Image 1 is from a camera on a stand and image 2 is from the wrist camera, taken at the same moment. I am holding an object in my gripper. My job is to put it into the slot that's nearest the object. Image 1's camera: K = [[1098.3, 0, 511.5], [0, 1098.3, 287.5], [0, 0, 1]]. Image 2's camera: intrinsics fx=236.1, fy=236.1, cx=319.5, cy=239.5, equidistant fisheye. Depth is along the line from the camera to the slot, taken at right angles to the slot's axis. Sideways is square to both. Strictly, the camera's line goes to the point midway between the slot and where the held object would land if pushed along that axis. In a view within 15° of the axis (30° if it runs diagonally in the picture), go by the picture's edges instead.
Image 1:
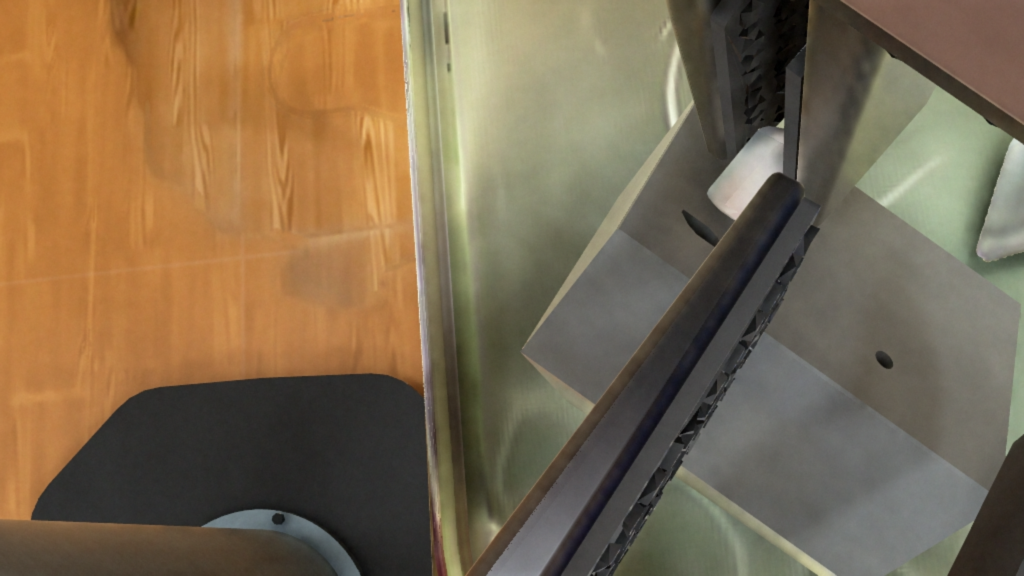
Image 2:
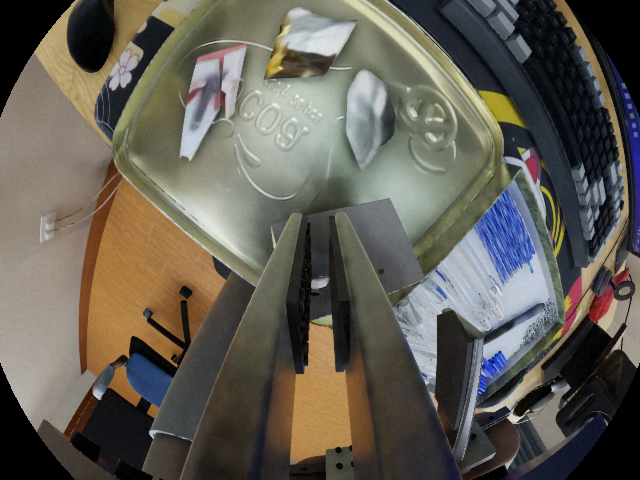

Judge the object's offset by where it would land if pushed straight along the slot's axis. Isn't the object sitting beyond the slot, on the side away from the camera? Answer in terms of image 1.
Yes
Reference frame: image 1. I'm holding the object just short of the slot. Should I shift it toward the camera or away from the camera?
I should shift it toward the camera.
